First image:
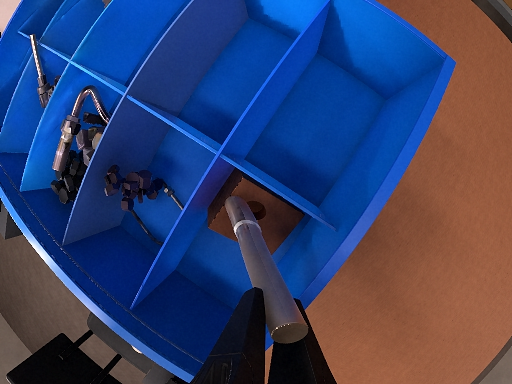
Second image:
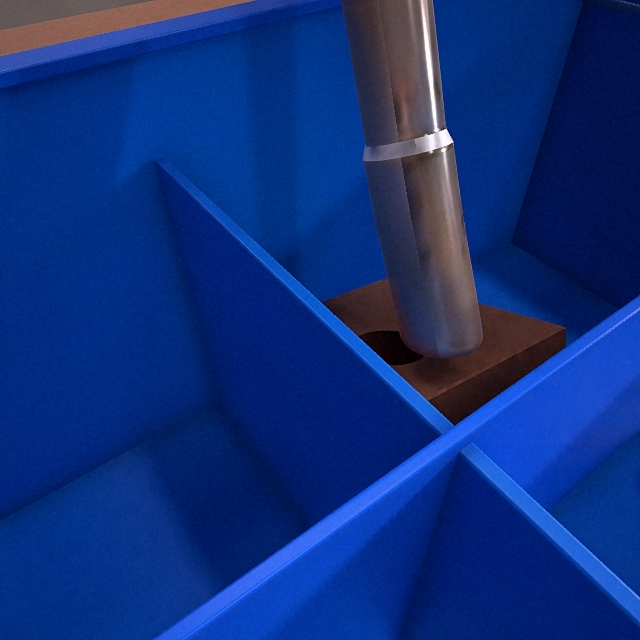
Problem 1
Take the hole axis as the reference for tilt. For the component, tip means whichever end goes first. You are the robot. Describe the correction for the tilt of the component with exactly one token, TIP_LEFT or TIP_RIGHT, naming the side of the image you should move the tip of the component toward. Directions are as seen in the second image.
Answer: TIP_LEFT
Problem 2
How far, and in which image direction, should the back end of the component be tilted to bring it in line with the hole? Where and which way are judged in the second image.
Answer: 3.5° to the right
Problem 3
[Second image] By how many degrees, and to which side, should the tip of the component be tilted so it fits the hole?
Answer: 3.5° to the left
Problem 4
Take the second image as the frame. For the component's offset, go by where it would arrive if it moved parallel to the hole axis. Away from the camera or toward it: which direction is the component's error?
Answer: Toward the camera.
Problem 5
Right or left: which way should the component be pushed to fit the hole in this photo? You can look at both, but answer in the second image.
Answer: It should be pushed to the left.
